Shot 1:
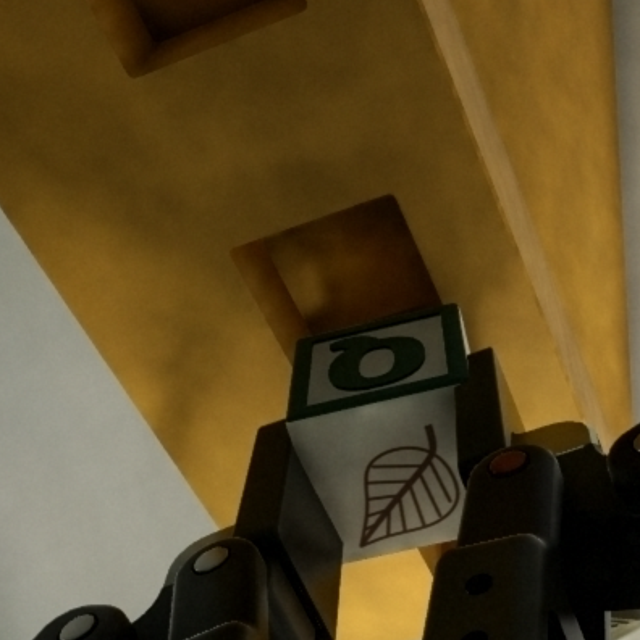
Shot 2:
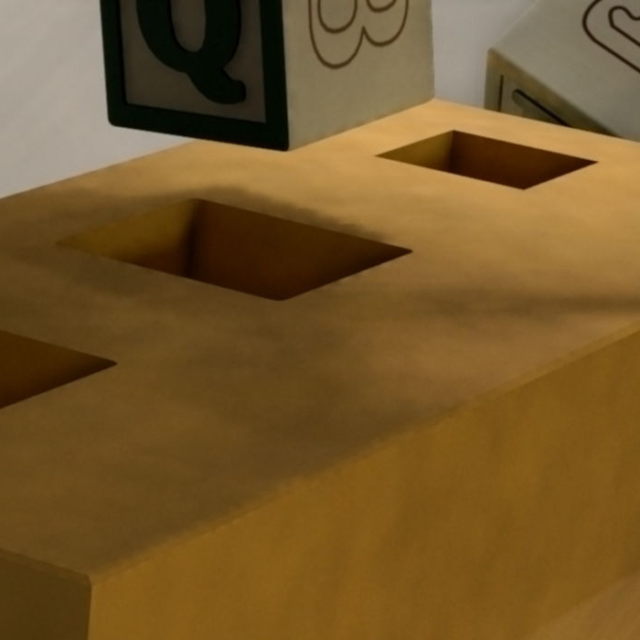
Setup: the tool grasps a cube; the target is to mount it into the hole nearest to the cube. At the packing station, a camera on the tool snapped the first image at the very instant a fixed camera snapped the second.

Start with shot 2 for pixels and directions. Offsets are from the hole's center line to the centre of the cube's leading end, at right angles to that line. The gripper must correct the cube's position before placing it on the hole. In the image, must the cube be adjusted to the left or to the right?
To the left
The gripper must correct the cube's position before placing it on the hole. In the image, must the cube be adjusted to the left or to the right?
To the left
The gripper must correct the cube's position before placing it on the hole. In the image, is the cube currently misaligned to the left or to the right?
To the right
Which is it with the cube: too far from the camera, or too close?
Too far from the camera, 15.3 mm.
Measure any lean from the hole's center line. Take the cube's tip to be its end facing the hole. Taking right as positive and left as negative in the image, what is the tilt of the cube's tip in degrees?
8°
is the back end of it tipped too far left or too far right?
left
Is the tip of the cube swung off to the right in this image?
Yes.
